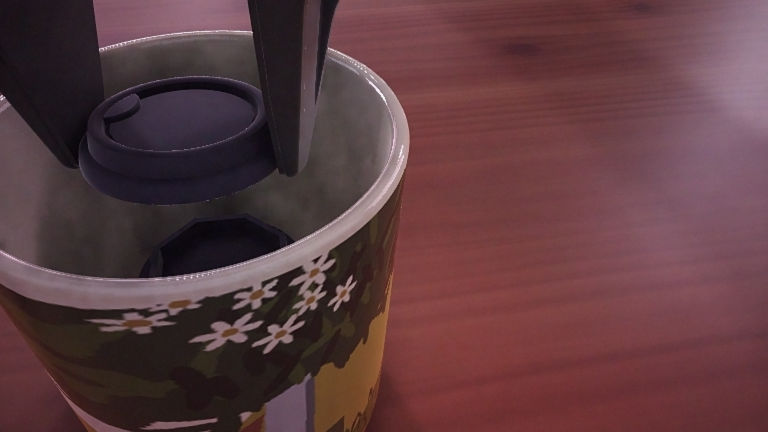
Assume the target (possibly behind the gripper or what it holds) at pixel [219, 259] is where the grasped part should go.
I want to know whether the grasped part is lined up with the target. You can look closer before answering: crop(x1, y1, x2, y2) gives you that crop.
crop(0, 22, 410, 432)
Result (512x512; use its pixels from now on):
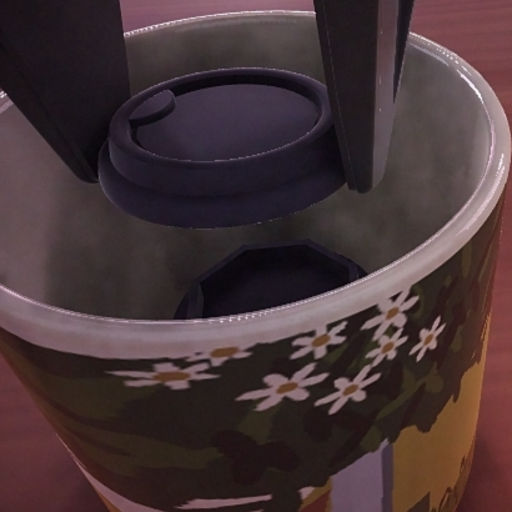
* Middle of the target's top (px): (274,296)
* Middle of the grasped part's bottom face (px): (235,158)
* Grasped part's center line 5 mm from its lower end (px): (229,126)
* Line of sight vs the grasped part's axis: 61 degrees
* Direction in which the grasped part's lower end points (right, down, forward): [-0.01, 0.81, 0.58]
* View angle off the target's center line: 47 degrees
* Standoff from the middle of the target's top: 30.3 mm
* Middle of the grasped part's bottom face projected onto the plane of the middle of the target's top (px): (268,307)

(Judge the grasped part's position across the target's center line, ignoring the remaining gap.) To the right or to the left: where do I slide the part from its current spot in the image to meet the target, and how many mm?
To the right, 1.3 mm

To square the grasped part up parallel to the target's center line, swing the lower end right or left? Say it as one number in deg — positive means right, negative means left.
+2

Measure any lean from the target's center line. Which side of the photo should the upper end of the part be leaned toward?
The left.

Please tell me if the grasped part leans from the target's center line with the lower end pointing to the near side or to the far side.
Near side

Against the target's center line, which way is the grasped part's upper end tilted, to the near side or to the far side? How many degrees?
Far side, 5 degrees

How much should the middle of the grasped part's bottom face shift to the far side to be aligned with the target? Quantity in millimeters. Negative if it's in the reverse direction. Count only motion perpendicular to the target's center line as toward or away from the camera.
+2.3

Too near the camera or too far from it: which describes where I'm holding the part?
Too near the camera.
